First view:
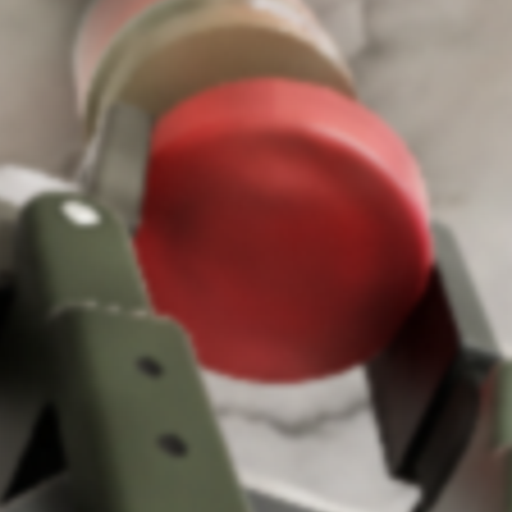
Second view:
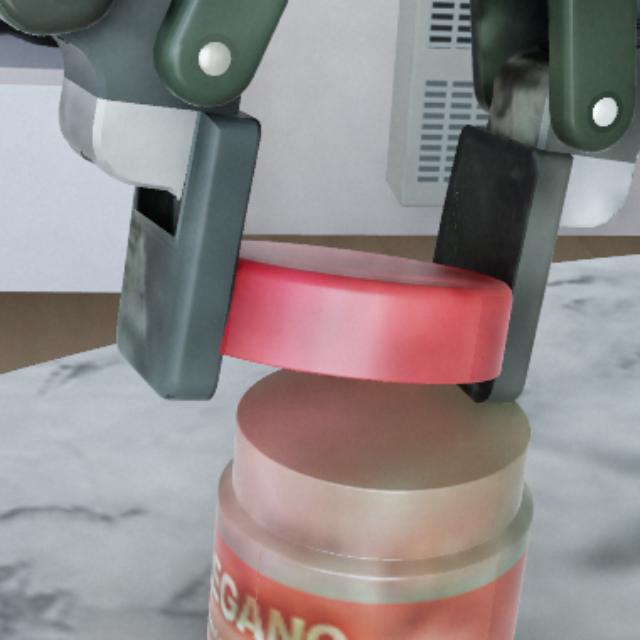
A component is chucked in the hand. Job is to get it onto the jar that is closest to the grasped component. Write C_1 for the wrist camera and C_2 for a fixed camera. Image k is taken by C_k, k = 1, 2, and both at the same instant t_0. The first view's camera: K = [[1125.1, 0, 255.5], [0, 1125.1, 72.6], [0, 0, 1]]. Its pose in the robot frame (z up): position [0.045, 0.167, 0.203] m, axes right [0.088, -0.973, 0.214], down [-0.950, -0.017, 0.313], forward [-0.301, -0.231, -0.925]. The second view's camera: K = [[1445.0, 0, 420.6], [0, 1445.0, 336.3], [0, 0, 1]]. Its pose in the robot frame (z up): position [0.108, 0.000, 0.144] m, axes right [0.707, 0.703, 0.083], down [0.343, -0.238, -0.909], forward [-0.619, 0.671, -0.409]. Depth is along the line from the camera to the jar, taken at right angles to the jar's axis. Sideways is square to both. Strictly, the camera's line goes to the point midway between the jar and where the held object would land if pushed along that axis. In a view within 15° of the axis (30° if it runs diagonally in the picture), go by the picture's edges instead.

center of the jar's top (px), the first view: (237, 155)
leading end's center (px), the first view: (275, 214)
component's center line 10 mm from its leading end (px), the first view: (273, 254)
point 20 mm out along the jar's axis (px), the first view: (267, 213)
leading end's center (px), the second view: (340, 351)
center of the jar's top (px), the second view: (384, 415)
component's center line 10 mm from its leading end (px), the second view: (350, 279)
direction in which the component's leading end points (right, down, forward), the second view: [-0.14, 0.98, 0.13]
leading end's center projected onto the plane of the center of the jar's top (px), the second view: (336, 408)
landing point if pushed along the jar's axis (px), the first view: (261, 188)

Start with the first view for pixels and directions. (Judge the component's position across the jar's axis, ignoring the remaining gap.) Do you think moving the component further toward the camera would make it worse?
No

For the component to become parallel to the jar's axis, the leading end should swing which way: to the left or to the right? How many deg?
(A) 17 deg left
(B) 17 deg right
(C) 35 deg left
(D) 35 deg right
A

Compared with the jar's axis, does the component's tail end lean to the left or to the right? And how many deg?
left, 17 deg

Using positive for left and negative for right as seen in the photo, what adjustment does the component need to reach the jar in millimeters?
+0.9 mm

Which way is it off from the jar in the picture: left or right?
Right
